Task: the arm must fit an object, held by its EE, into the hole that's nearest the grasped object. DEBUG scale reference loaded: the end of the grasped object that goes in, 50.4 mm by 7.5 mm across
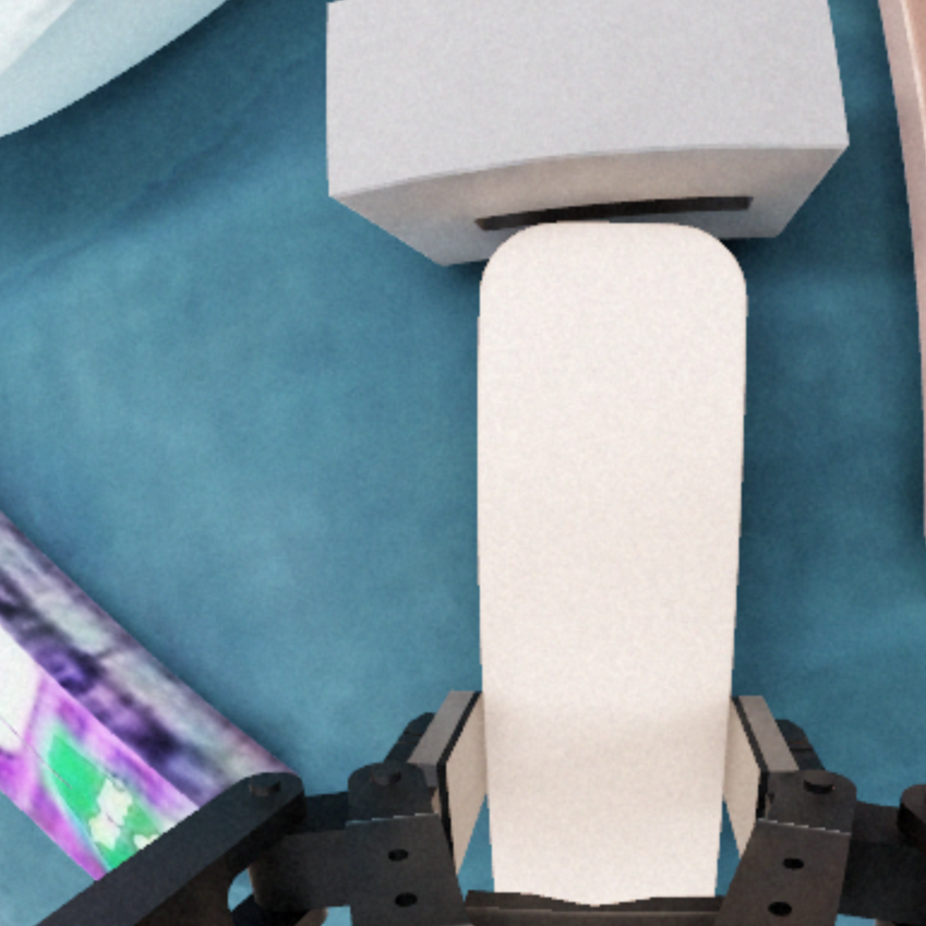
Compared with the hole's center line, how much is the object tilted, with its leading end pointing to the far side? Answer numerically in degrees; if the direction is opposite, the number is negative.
+1.8
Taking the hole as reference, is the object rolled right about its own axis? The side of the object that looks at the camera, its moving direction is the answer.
Yes
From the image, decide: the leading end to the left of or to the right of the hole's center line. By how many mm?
0.2 mm left
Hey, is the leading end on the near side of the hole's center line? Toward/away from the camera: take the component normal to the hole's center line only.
Yes
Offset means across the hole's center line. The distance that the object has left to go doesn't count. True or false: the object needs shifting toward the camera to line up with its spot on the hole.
False
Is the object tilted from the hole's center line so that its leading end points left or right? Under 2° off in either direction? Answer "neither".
Right
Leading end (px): [614, 226]
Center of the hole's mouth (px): [613, 210]
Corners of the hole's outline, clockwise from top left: [471, 219], [755, 195], [748, 210], [483, 231]
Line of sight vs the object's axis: 74.1°
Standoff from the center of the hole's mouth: 4.2 mm
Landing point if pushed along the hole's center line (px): [612, 206]
